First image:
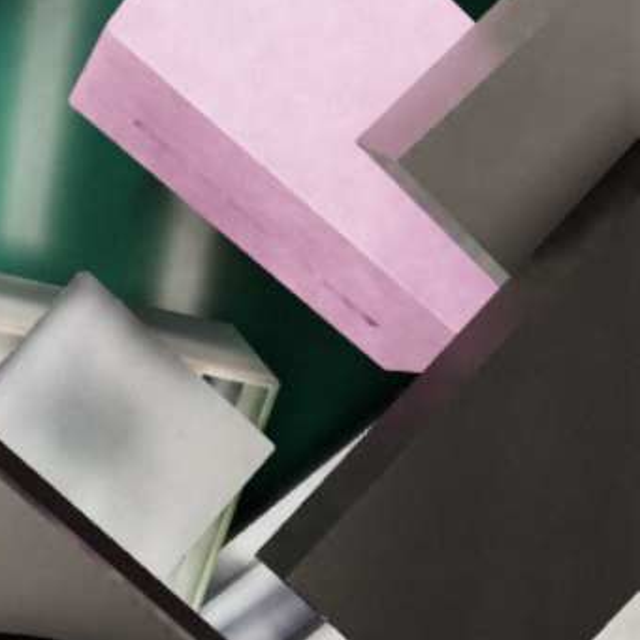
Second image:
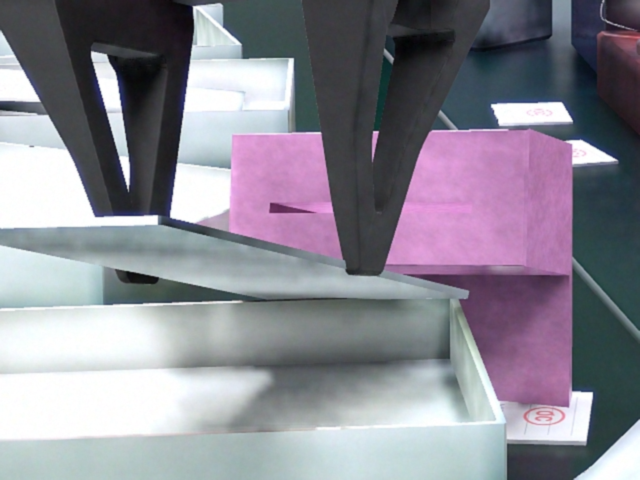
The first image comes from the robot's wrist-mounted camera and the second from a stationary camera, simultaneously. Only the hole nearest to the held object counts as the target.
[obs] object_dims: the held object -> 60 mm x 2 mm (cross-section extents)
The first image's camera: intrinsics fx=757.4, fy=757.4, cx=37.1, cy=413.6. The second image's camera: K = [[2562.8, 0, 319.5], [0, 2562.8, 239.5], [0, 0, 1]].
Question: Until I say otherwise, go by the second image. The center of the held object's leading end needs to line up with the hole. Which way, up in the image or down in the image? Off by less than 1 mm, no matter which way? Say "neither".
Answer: up

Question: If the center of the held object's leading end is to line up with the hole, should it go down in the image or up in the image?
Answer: up

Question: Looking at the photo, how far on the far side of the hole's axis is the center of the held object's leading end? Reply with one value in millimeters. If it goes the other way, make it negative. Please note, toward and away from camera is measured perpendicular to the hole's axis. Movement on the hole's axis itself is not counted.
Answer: -14.6

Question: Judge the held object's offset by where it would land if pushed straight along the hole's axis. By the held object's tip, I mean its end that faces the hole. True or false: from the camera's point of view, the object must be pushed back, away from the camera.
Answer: True

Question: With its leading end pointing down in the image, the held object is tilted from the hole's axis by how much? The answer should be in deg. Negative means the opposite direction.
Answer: +2

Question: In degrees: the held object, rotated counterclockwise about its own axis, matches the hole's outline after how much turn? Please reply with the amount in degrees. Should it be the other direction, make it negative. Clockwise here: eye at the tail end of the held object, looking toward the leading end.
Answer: -1

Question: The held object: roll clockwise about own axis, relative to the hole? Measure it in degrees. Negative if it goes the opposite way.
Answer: -1

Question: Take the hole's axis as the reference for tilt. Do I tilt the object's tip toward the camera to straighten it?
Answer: No.

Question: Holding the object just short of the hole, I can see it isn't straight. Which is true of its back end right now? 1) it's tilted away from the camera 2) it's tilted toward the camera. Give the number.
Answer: 1
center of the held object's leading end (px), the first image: (181, 359)
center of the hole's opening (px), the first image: (259, 227)
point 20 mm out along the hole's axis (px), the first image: (195, 312)
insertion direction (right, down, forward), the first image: [0.60, -0.80, -0.01]
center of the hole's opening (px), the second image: (369, 207)
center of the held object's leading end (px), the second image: (368, 295)
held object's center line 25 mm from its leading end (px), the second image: (325, 286)
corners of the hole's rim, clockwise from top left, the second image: (269, 202), (472, 201), (471, 212), (269, 213)
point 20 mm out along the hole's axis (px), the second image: (341, 201)
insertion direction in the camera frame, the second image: [0.39, 0.07, 0.92]
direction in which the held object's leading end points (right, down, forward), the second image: [0.46, 0.12, 0.88]
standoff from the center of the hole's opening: 24.3 mm
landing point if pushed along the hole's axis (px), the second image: (401, 300)
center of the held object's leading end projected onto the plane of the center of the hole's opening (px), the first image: (247, 273)
